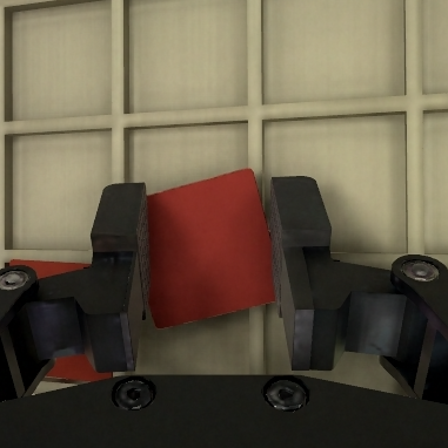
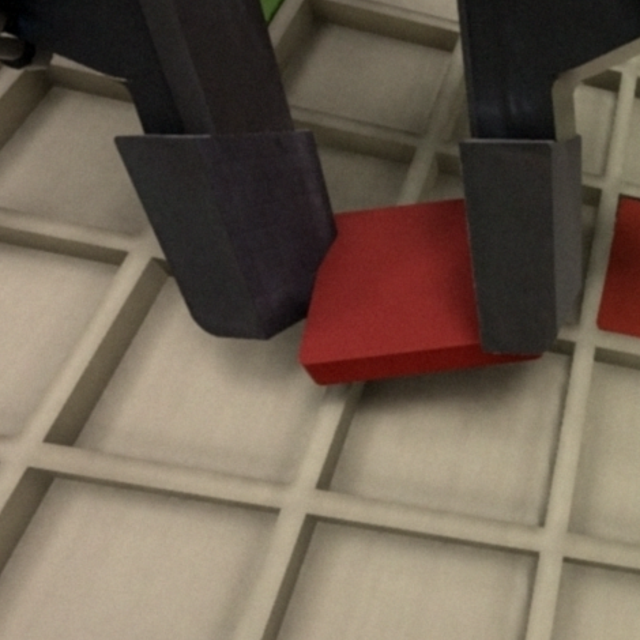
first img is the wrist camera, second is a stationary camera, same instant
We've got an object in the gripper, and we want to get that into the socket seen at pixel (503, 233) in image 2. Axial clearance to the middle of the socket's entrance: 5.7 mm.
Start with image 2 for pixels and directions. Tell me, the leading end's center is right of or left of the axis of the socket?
Left

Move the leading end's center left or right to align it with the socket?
Right

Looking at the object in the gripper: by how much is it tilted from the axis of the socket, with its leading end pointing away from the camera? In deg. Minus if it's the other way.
-11

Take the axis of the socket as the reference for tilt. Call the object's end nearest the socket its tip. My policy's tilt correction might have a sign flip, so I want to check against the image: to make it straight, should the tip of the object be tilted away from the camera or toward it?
The tip should be tilted away from the camera.

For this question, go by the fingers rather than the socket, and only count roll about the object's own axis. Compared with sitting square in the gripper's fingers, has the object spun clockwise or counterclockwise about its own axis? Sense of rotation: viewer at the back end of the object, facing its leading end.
Counterclockwise

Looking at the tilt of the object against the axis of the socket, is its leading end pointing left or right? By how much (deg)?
10° right

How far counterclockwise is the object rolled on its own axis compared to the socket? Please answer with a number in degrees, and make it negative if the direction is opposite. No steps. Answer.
14

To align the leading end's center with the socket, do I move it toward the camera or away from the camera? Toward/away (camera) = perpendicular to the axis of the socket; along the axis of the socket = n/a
Away

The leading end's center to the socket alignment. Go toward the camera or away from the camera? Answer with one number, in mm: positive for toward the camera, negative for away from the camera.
-15

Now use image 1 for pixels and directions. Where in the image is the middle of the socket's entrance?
(184, 329)

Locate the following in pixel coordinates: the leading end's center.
(203, 247)

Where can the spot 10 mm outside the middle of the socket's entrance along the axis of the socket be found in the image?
(171, 338)

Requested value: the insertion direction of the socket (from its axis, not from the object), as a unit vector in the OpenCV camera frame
[0.32, 0.01, 0.95]

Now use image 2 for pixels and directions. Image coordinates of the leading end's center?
(433, 292)

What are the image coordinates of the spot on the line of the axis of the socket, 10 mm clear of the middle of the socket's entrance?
(502, 174)

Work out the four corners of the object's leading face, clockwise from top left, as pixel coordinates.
(343, 239), (531, 216), (544, 358), (313, 386)

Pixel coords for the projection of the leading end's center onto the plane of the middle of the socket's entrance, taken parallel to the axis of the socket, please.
(439, 321)

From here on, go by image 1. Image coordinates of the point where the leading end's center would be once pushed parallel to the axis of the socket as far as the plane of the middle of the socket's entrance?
(209, 246)
